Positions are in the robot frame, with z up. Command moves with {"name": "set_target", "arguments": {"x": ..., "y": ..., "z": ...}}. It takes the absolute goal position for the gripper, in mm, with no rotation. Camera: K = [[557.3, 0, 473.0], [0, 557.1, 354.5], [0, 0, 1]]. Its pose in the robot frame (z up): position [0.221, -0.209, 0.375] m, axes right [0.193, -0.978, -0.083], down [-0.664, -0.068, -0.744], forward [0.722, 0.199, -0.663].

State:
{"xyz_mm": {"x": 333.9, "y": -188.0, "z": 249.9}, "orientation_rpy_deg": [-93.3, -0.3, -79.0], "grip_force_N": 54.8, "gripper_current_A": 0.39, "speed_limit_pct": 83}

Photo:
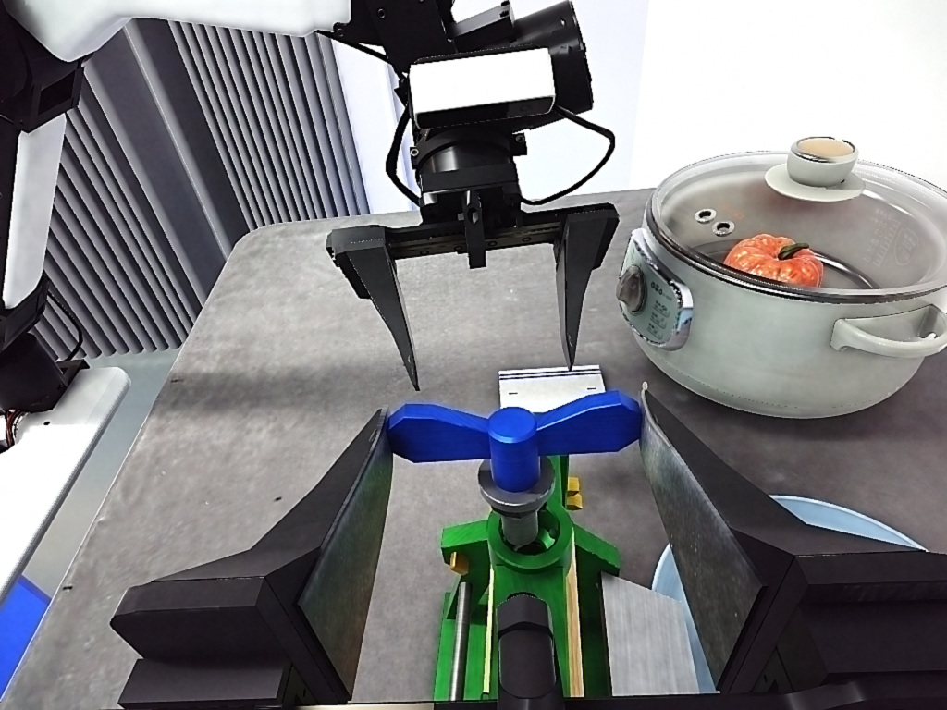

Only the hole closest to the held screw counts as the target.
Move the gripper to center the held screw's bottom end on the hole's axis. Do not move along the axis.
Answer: {"name": "set_target", "arguments": {"x": 337.4, "y": -190.5, "z": 249.9}}

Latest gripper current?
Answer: 0.39 A

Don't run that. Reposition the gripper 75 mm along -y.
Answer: {"name": "set_target", "arguments": {"x": 333.9, "y": -263.0, "z": 249.9}}
